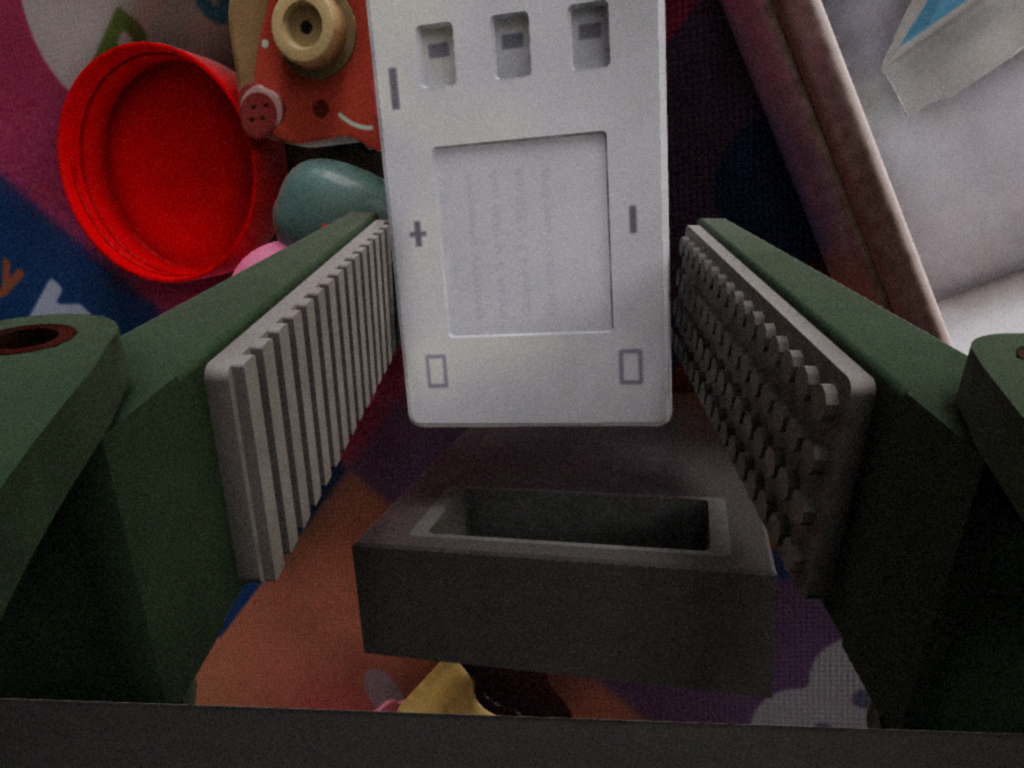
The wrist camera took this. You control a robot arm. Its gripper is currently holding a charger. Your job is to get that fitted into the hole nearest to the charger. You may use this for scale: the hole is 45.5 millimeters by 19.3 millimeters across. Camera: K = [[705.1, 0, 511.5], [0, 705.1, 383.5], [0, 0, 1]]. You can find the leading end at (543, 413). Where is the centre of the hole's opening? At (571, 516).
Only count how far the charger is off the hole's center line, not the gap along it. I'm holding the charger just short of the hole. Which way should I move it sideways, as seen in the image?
Right.
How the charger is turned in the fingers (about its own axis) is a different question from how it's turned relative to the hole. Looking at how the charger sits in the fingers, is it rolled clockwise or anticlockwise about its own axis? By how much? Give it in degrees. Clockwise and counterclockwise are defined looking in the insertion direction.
clockwise, 10°
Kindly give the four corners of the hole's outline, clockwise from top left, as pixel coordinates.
(462, 488), (707, 499), (710, 551), (427, 533)
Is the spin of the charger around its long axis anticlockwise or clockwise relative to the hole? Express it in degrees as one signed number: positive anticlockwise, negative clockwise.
+2
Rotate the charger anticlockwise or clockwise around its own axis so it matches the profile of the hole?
clockwise
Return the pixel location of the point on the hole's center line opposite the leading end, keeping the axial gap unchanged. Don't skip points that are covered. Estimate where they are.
(568, 426)
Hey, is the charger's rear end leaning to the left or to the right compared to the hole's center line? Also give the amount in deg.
left, 1°
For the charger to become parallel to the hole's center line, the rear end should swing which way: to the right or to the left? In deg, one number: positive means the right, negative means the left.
+1
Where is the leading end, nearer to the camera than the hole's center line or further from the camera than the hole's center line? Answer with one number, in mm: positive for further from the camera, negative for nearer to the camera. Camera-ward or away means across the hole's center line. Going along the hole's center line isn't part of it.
+8
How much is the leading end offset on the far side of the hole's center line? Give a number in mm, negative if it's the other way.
+8
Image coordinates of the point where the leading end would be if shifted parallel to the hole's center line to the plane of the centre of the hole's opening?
(547, 498)
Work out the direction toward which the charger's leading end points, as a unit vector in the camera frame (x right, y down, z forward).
[0.07, 0.97, 0.22]
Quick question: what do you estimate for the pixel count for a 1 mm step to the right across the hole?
5.8
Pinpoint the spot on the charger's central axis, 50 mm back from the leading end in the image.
(526, 115)
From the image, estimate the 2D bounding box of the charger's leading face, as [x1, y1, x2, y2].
[409, 399, 671, 429]
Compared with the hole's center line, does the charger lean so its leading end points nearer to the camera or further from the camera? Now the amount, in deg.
nearer, 1°
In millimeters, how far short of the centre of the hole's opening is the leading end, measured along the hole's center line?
16 mm
